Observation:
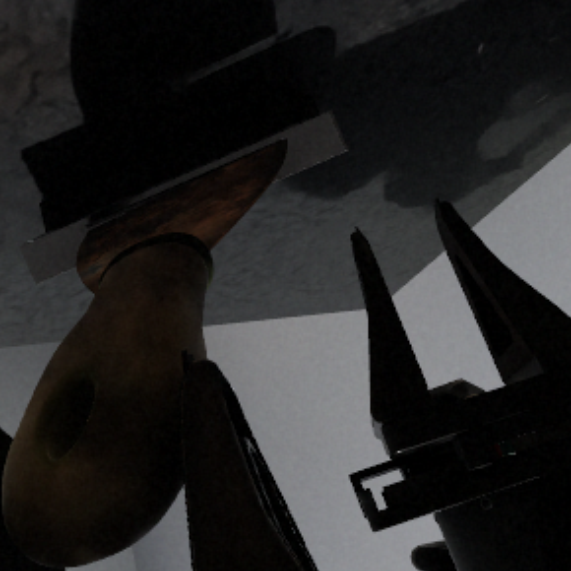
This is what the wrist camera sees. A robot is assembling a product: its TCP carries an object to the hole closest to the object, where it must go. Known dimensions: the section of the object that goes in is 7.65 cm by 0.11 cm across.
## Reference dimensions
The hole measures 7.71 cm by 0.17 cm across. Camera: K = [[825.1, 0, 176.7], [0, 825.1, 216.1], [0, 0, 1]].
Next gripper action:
Swing the object's rear end 9.1° up in the image, pivoting on its leading end. Twist it 2.1° clockwise, as seen from its rear end. Move the object 0.5 mm left. Then guide it straight in.
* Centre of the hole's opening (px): (184, 183)
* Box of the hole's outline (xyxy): [85, 140, 286, 225]
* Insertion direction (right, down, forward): [0.07, -0.10, 0.99]
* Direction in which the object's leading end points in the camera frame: [0.07, -0.26, 0.96]
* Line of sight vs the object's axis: 13.4°

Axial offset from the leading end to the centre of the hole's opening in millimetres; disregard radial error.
Hard to tell from nearly end-on: roughly 0 to 14 mm. A look from the side would help.
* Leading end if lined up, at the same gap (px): (184, 184)
